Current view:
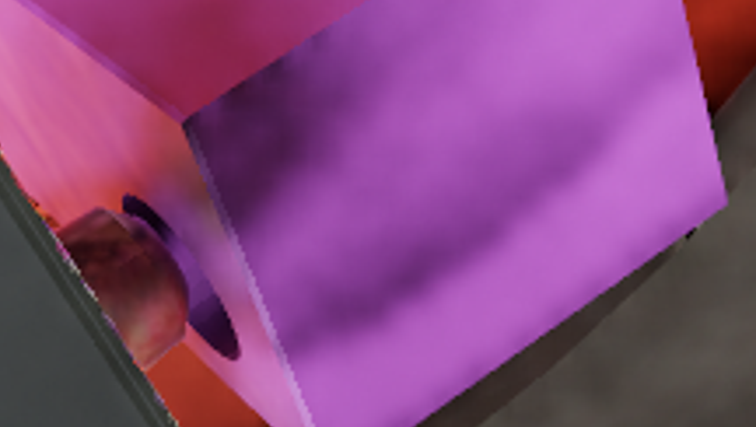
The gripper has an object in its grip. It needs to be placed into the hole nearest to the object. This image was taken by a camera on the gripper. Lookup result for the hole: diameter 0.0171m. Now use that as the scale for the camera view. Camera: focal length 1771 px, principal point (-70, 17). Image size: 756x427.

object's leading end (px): (168, 253)
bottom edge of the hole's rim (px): (236, 361)
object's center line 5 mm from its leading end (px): (120, 285)
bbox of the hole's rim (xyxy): [122, 193, 240, 361]
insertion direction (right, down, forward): [0.84, -0.52, 0.18]
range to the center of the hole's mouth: 15.7 cm
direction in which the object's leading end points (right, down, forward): [0.84, -0.52, 0.16]
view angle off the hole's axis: 77°
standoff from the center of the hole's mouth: 0.01 cm
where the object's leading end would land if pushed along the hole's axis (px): (169, 252)

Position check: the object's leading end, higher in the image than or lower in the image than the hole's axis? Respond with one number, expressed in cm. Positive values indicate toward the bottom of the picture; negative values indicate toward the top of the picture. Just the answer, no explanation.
-0.22

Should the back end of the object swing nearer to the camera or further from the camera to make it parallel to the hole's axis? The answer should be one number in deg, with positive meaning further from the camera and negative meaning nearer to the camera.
-1
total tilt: 1°
